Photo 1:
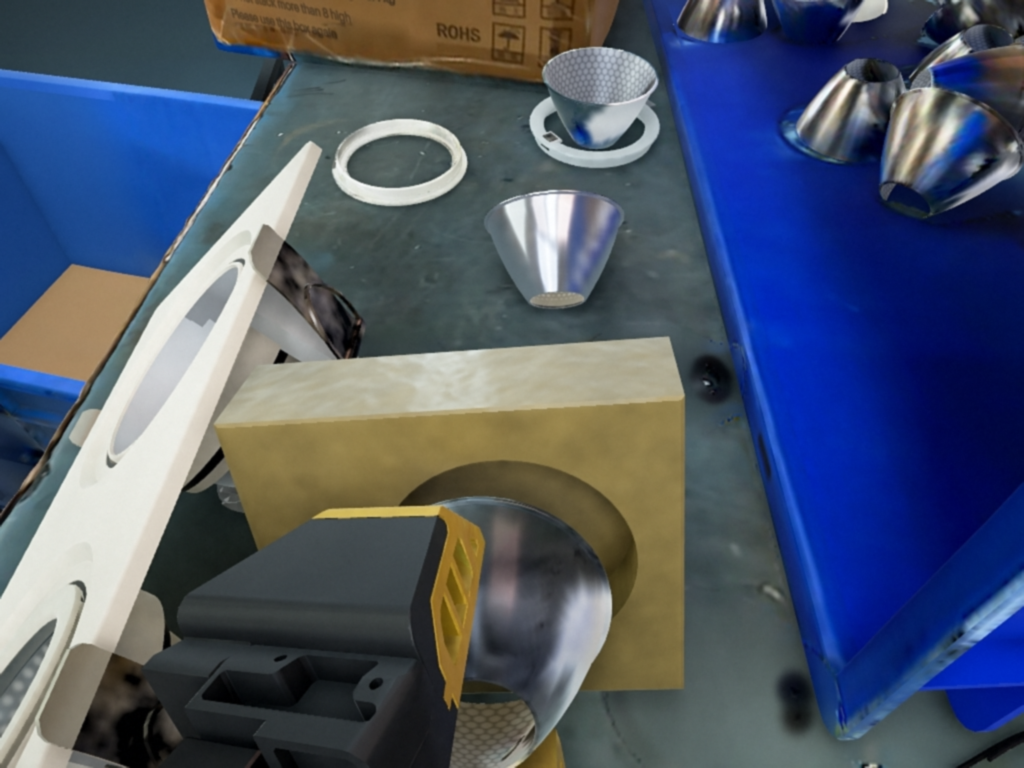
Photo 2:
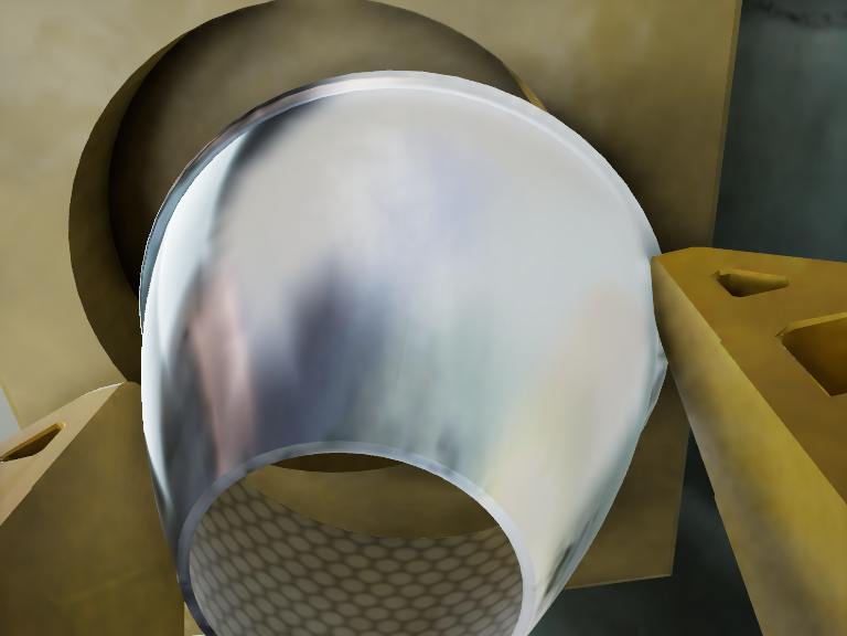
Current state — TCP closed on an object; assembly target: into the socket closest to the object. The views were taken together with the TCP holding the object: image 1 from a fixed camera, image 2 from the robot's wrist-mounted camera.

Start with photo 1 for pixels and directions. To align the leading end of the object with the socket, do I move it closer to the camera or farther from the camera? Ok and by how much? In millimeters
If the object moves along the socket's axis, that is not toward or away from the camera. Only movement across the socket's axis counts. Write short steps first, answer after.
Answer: Photo 1: leading end at (483, 608), socket at (509, 564)
Photo 2: leading end at (401, 346), socket at (338, 275)
Let g be the gap along the axis, d the offset away from photo 1's camera, and s the offset to the right in photo 1
s ≈ -6.3 mm
In photo 1 it looks 13.3 mm out along the axis: 0.68 g + 0.73 d + 0.01 s = 13.3
In photo 2 it looks 9.6 mm across the axis (right is positive): 1.0 d + 0.01 s = 9.6
Solving: g = 9.3 mm, d = 9.7 mm
Final answer: 9.7 mm closer
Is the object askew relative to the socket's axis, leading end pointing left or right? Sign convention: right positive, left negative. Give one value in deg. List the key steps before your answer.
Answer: Leading end at (483, 608)
30 mm back along its center line: (478, 682)
If it were straight, that would be at (472, 694)
The difference has a component of 4.2 px right
At about 3.84 px/mm, that's 4.2 / 3.84 = 1.1 mm
Its tail end leans asin(1.1 / 30) = 2° that way, so its leading end points left
Final answer: -2
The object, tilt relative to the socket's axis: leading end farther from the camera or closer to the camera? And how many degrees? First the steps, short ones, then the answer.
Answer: Leading end at (483, 608)
30 mm back along its center line: (478, 682)
If it were straight, that would be at (472, 694)
The difference has a component of 11.6 px closer to the camera
At about 2.56 px/mm, that's 11.6 / 2.56 = 4.5 mm
Its tail end leans asin(4.5 / 30) = 9° that way, so its leading end points farther from the camera
Final answer: 9° farther
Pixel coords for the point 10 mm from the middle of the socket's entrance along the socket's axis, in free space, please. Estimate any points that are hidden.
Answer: (507, 588)
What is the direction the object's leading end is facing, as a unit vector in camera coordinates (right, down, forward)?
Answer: [0.01, -0.36, 0.93]
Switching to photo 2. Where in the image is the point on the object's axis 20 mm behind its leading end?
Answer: (386, 424)
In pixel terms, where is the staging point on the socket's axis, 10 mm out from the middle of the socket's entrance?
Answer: (336, 306)
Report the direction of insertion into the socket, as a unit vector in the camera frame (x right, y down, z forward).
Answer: [-0.09, -0.48, 0.87]
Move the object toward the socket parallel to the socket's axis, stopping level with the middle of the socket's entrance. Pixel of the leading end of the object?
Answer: (397, 315)
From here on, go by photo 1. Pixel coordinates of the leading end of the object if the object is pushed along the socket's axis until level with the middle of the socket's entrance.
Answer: (486, 585)
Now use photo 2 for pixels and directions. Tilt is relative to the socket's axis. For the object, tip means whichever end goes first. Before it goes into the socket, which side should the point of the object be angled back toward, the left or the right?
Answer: It should be angled back toward the left.
